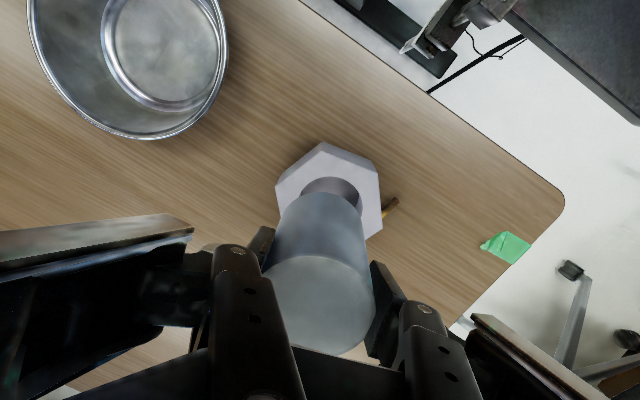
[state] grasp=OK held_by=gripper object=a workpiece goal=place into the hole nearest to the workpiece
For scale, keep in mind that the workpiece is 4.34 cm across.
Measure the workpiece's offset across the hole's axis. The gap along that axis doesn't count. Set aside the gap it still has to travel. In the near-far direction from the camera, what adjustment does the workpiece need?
Move it farther from the camera.

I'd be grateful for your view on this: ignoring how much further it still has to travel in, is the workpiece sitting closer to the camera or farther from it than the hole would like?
closer

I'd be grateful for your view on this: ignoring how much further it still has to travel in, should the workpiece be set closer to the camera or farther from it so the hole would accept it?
farther

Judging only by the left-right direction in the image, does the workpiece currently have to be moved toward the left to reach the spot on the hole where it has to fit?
No
